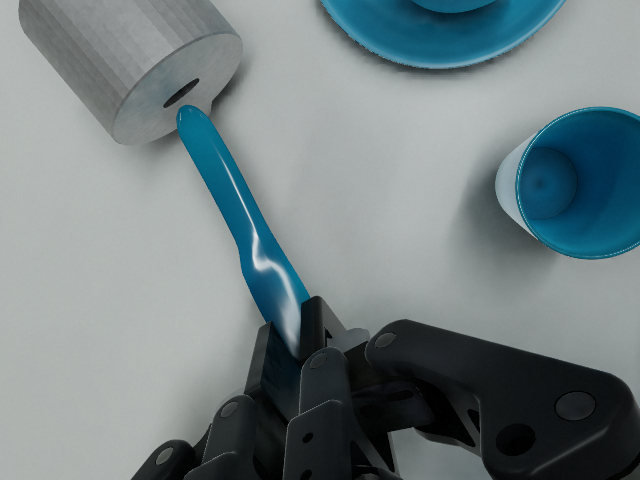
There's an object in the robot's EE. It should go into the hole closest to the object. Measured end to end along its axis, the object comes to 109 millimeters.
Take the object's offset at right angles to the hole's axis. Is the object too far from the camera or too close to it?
Too far from the camera, by 4.3 mm.

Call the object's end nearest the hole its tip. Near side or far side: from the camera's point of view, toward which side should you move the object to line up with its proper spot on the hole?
Near side

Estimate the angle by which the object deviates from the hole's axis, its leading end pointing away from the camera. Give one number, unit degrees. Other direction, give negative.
1

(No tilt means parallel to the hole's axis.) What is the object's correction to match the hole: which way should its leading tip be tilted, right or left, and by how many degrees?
Left, 12 degrees

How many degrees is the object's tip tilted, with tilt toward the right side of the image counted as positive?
12°

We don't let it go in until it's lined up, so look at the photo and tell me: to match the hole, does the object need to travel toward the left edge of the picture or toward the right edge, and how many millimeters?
Toward the right edge, 2.3 mm
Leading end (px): (183, 106)
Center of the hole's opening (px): (181, 93)
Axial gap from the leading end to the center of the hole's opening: 2.3 mm
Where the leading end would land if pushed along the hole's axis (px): (179, 101)
